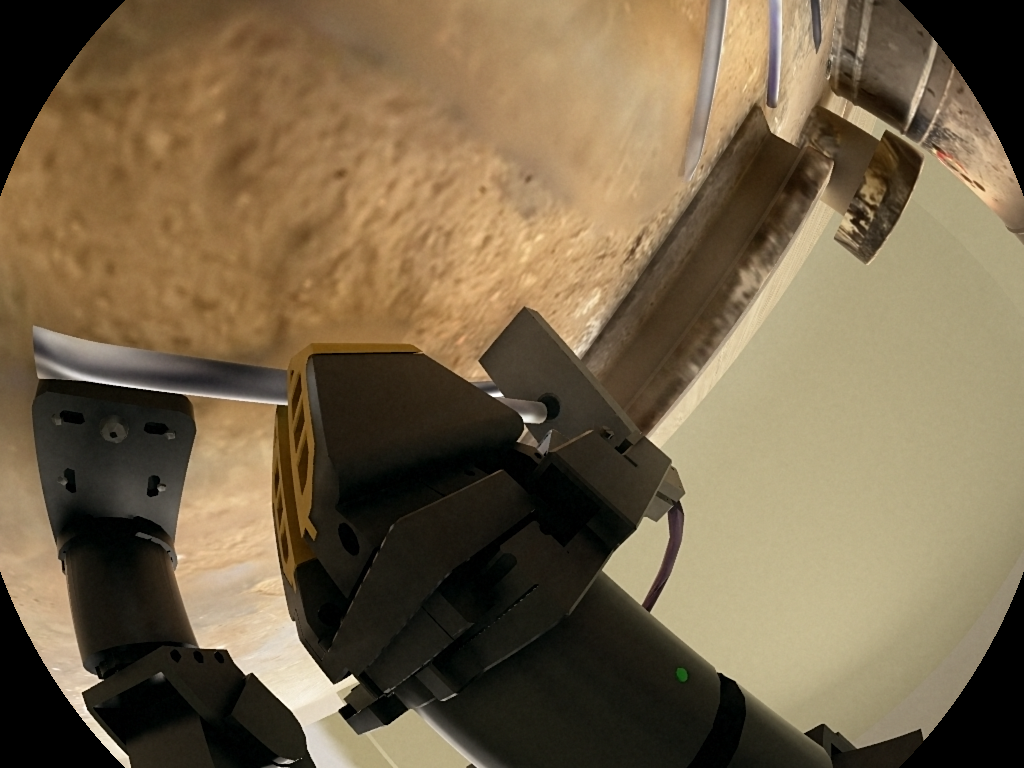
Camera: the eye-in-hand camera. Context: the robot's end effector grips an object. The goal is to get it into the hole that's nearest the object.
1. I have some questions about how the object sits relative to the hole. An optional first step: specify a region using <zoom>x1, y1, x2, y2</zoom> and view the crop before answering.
<zoom>480, 360, 580, 460</zoom>
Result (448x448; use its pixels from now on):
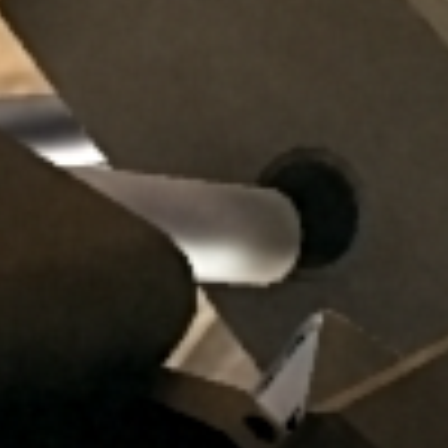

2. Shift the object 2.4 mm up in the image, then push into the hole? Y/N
No. Swing the object's tail end 5° down in the image and 9° toward the camera, pivoting on its leading end. Then make that move, and push it straight in.
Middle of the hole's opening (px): [308, 214]
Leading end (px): [263, 236]
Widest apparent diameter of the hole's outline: 112 px
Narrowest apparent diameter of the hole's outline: 97 px
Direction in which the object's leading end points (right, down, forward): [0.68, 0.11, 0.72]
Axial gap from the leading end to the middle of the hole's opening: 10.4 mm
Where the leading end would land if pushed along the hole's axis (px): [305, 233]
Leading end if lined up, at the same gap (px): [267, 216]
